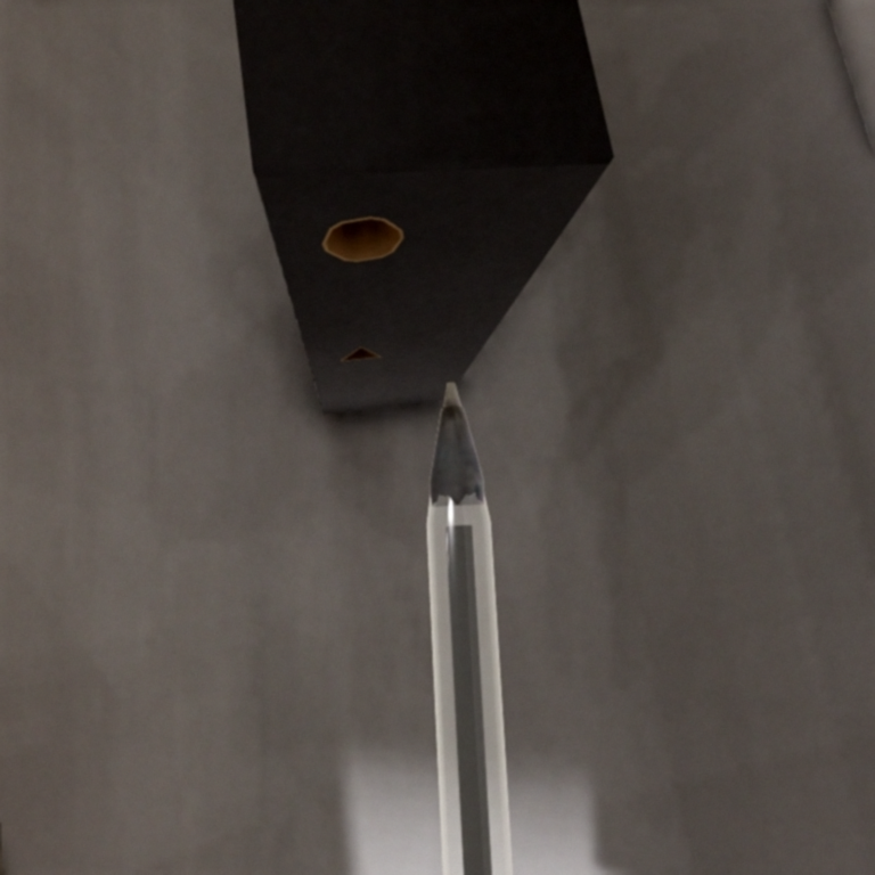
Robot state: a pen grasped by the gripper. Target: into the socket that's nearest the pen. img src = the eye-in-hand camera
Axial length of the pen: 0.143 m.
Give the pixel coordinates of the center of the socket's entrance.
[363, 240]
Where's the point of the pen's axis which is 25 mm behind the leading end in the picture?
[462, 590]
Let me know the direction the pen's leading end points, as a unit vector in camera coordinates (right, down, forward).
[-0.05, -0.99, 0.13]
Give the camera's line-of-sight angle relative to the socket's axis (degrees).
60 degrees
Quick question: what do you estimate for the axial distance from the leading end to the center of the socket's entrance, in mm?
18.9 mm
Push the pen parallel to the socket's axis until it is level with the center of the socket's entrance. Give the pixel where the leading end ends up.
[427, 242]
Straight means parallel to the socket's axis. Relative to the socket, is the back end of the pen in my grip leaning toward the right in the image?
No
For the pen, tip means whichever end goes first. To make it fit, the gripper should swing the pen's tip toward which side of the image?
Left
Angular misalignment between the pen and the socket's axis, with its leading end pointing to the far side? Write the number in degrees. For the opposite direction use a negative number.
-1
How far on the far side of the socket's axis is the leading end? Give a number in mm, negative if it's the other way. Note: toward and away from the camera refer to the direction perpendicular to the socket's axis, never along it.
2.7
